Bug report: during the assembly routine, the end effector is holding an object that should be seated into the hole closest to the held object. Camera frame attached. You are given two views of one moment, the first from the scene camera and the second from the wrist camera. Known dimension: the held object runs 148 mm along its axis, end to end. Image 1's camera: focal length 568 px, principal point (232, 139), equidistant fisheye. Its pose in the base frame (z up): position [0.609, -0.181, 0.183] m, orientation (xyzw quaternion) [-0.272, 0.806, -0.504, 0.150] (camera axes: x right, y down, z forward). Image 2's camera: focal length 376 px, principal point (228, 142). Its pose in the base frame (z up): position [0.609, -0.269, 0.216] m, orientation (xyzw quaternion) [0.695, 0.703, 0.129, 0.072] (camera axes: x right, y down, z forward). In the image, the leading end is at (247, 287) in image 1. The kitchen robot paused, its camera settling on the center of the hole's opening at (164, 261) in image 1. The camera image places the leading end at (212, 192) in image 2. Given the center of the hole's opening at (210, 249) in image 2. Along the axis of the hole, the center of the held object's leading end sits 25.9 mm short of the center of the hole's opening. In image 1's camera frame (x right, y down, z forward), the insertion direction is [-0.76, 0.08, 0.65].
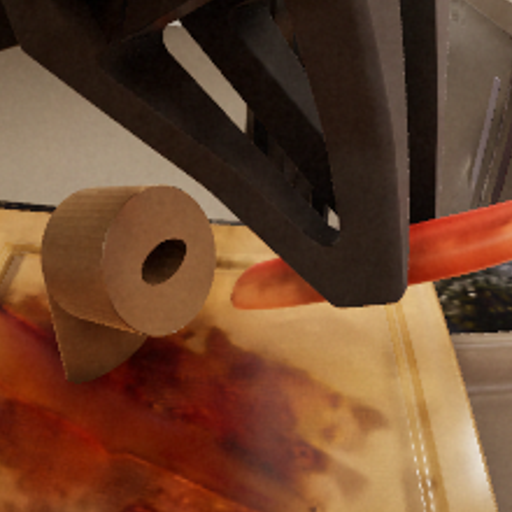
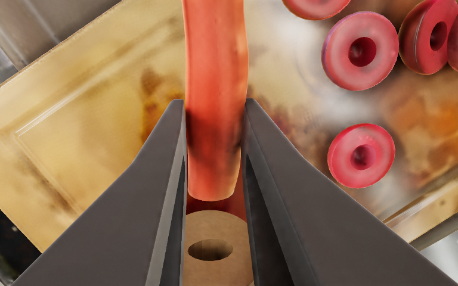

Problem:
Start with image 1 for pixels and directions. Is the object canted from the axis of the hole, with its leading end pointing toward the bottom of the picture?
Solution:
Yes

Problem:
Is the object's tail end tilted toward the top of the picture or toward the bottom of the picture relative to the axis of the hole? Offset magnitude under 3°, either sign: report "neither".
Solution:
Up

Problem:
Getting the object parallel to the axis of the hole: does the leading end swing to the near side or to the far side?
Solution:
Near side

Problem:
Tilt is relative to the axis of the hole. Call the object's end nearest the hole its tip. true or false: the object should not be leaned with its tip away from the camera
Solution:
true

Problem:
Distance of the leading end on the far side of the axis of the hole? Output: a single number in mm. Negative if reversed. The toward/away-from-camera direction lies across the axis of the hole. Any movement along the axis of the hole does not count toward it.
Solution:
+2.6

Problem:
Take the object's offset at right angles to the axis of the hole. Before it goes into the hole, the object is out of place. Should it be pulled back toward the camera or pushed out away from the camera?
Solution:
Pulled back

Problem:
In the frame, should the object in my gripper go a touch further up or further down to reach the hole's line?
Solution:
up
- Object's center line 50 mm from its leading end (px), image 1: (444, 246)
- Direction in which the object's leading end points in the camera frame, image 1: [-0.68, 0.30, 0.67]
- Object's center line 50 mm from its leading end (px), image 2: (216, 89)
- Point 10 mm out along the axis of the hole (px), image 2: (211, 233)
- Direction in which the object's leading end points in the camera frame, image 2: [-0.05, 0.60, 0.79]
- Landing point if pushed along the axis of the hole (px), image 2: (211, 238)
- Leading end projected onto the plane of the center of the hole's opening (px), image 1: (170, 278)

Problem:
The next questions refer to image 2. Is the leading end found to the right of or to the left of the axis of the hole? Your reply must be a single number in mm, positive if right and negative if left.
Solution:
+0.1

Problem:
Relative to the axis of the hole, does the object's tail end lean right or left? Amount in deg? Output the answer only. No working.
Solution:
0°
